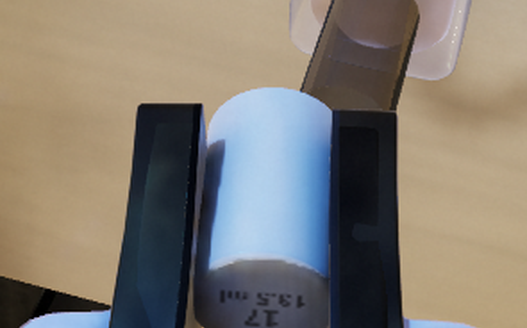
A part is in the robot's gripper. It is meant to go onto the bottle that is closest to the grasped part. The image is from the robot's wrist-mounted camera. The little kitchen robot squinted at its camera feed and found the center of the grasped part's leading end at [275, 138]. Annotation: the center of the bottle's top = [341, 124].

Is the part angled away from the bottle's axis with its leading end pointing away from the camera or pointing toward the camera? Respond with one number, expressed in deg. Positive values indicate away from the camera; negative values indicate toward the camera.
+3
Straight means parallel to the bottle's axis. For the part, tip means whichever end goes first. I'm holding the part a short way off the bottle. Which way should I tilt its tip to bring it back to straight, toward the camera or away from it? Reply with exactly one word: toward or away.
toward
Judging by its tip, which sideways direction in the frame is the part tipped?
Left
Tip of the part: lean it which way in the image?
Right
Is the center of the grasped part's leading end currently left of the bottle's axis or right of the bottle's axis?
Left
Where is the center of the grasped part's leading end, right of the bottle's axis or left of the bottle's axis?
Left
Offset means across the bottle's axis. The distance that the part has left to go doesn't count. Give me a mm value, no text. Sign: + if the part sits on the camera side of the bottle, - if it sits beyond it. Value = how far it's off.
1.6
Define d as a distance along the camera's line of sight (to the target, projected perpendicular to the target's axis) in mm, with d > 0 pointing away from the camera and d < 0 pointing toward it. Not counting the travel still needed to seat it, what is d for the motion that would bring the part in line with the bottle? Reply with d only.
1.6
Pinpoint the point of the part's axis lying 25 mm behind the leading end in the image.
[263, 289]
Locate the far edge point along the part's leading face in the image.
[261, 185]
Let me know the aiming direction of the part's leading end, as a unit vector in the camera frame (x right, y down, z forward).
[0.02, -0.65, 0.76]
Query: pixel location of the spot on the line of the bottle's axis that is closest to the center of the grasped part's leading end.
[328, 165]
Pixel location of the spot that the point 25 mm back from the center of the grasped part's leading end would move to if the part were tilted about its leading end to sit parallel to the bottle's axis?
[222, 286]
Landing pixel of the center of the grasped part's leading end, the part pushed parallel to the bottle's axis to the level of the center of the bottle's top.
[290, 97]
